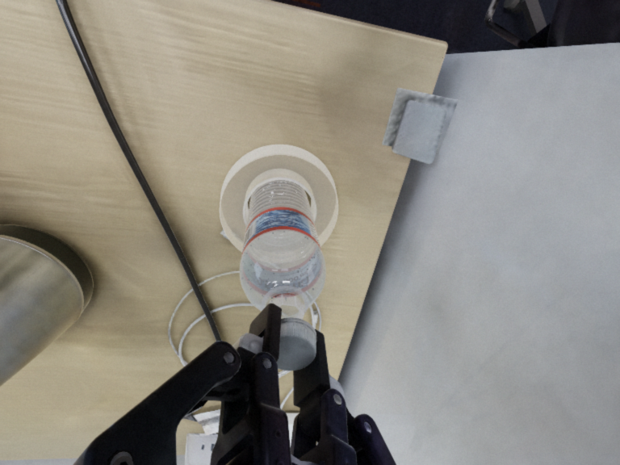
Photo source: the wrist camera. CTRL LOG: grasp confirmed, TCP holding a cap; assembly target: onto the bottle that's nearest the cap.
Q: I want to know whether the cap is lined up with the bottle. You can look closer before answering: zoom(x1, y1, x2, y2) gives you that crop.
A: zoom(230, 260, 340, 370)
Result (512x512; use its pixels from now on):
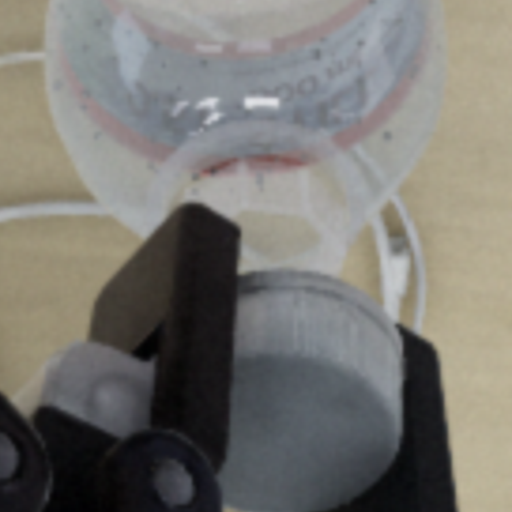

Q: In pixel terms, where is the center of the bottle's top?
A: (259, 267)

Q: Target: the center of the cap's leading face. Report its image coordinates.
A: (283, 356)

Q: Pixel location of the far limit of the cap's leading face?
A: (288, 439)

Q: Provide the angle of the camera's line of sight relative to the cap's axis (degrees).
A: 47°

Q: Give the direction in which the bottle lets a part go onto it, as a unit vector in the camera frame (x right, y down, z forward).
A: [-0.11, -0.48, 0.87]

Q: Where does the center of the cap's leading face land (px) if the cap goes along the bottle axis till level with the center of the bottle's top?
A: (276, 248)

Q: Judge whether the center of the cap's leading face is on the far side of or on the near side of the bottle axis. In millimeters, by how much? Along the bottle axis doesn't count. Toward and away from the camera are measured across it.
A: near side, 3 mm

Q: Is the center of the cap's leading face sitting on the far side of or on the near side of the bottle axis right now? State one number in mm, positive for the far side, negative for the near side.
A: -3

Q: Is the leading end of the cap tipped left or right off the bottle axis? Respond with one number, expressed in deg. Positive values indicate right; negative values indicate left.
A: 5

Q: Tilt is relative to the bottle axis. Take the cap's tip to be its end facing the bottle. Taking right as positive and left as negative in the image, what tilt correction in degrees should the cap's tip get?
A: -5°

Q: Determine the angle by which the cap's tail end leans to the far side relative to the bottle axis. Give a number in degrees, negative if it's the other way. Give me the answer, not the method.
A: -1
